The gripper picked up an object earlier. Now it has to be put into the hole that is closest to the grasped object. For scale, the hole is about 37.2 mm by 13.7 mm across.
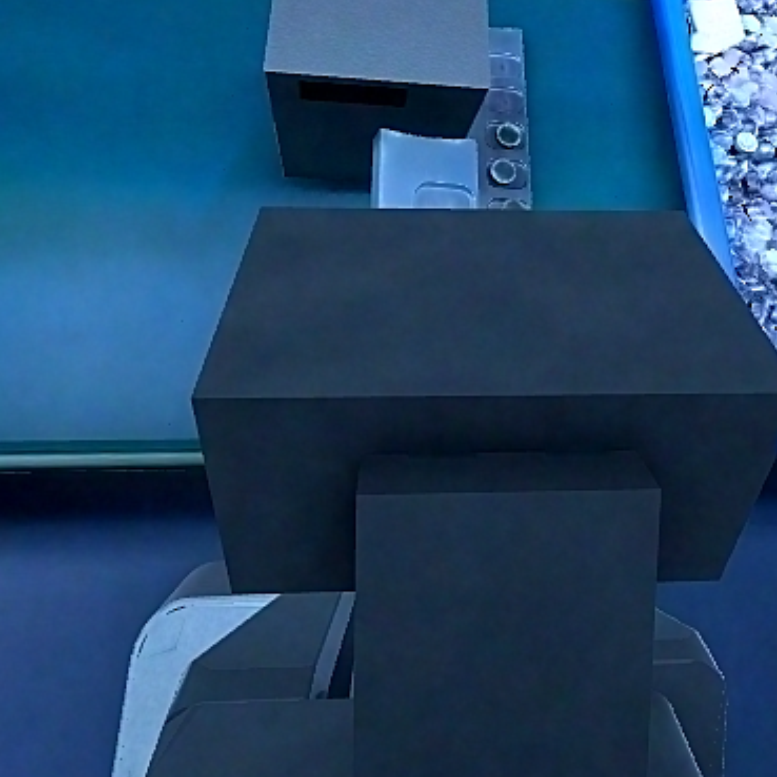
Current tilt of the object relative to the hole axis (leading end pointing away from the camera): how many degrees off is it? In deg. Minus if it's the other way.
-1
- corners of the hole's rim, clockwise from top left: (297, 80), (409, 89), (405, 107), (299, 99)
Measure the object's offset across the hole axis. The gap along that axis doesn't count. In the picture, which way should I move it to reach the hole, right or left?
left
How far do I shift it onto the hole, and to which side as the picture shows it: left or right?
24.8 mm to the left
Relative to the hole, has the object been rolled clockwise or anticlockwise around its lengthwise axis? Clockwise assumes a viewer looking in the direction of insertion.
clockwise
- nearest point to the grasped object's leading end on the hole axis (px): (350, 138)
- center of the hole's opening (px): (353, 94)
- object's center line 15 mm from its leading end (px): (425, 181)
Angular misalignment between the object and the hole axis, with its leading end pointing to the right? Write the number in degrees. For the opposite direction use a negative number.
-1
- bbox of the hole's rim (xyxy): [297, 80, 409, 107]
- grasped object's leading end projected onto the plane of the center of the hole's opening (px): (425, 95)
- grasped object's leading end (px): (425, 139)
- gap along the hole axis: 16.5 mm
